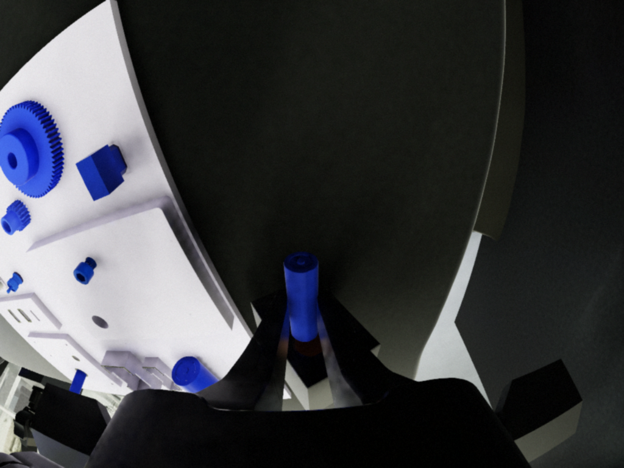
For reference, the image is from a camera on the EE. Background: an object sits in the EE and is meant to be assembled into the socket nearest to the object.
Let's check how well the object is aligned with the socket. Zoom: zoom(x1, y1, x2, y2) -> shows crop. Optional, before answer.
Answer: zoom(210, 230, 350, 370)
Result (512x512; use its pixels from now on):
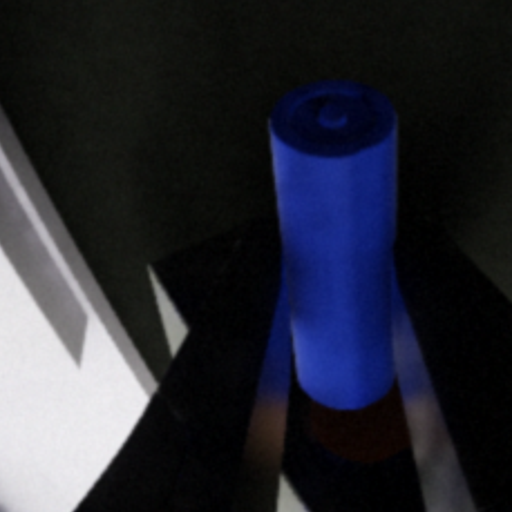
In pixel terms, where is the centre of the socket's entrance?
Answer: (367, 414)
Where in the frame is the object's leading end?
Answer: (346, 375)
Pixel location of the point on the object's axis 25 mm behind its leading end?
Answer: (341, 264)
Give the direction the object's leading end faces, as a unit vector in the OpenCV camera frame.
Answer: [0.01, 0.83, 0.56]
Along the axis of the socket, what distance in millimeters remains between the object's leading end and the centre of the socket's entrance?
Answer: 2.0 mm
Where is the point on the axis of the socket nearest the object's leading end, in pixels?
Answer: (367, 406)
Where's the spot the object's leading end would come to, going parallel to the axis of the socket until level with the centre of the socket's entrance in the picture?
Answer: (347, 383)
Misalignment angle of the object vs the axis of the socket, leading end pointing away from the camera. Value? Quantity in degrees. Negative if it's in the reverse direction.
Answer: -1.2
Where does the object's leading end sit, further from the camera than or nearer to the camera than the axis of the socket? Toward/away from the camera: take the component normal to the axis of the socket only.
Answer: further
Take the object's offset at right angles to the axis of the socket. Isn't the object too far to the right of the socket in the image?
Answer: No
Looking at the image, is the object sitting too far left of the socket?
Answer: Yes
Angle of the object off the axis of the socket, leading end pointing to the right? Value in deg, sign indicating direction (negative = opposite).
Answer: -0.7
